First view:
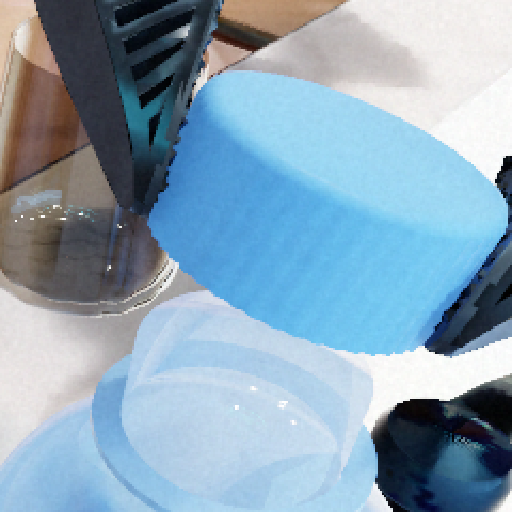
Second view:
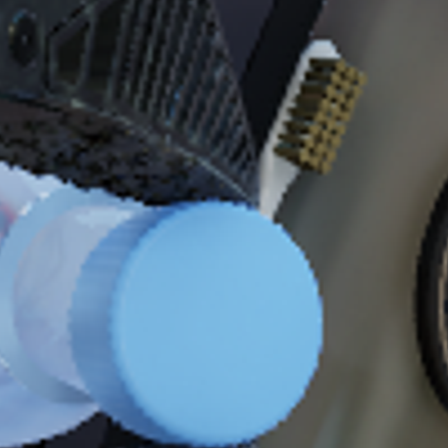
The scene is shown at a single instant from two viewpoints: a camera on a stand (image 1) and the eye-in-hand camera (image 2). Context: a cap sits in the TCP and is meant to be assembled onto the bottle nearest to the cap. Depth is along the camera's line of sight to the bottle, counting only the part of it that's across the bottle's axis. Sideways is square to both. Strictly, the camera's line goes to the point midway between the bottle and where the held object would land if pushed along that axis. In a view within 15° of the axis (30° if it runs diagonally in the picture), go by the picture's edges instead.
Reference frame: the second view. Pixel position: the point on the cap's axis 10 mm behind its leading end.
(208, 324)
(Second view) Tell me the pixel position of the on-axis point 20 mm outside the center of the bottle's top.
(206, 337)
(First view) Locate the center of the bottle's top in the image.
(252, 358)
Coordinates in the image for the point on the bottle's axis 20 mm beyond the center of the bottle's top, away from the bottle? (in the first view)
(301, 201)
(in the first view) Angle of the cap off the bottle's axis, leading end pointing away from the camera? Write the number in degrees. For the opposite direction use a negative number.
-8.3
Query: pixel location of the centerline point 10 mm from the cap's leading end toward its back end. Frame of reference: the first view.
(335, 175)
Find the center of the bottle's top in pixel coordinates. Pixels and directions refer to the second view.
(125, 307)
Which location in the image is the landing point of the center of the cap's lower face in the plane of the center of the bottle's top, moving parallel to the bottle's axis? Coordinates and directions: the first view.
(255, 357)
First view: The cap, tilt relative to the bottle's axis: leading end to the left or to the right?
Left
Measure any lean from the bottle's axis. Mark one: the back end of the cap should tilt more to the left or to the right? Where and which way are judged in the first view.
left
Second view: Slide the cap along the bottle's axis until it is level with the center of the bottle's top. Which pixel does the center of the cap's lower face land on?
(123, 305)
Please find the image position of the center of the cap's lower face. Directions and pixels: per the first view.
(286, 260)
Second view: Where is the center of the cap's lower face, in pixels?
(174, 324)
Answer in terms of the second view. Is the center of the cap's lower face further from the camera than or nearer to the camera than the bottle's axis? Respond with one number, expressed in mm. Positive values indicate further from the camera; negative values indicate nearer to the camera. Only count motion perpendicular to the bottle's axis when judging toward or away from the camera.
0
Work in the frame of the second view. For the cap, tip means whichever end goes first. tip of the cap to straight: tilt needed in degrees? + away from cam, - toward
-11.1°
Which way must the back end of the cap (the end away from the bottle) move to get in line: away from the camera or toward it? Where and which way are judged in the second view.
Away from the camera
